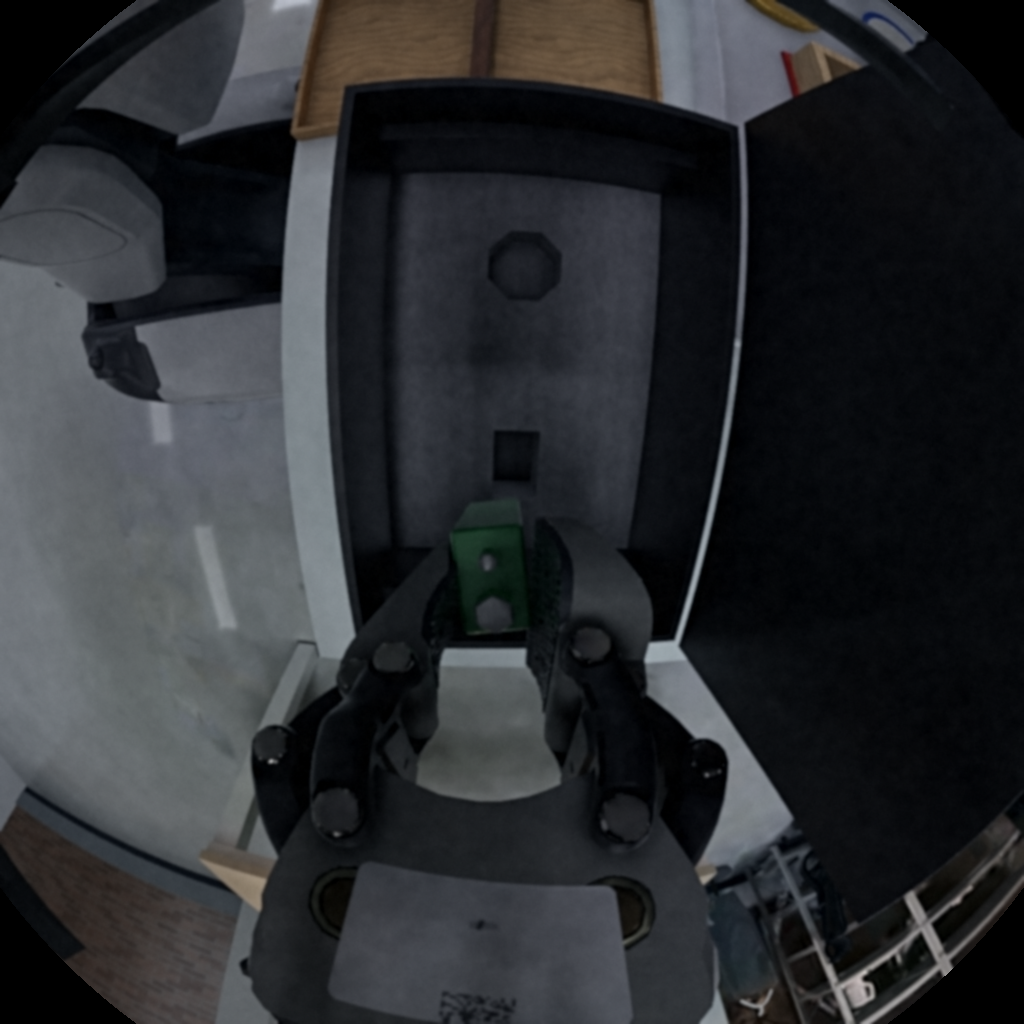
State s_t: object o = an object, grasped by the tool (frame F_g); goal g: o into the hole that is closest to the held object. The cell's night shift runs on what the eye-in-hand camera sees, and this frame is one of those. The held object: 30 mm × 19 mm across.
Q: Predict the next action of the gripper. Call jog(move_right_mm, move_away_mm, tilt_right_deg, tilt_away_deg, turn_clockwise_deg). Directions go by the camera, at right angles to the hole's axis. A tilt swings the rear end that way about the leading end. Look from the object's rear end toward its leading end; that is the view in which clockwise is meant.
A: jog(12.5, -14.1, 1, 14, 8)
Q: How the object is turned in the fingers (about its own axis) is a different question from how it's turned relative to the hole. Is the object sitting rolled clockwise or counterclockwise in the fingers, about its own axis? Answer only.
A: counterclockwise
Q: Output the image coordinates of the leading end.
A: (497, 539)
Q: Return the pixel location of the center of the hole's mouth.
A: (515, 464)
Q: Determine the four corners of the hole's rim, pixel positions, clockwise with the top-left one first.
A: (493, 429), (540, 431), (536, 497), (491, 497)
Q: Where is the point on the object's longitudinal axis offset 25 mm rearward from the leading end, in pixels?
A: (495, 557)
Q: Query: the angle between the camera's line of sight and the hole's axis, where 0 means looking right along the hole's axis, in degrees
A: 17.0
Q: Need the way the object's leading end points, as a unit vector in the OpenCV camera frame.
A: [-0.01, -0.16, 0.99]
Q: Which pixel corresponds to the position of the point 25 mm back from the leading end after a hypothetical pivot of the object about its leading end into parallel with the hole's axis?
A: (500, 573)
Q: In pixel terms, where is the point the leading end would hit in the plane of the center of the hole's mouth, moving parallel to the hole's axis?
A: (493, 497)
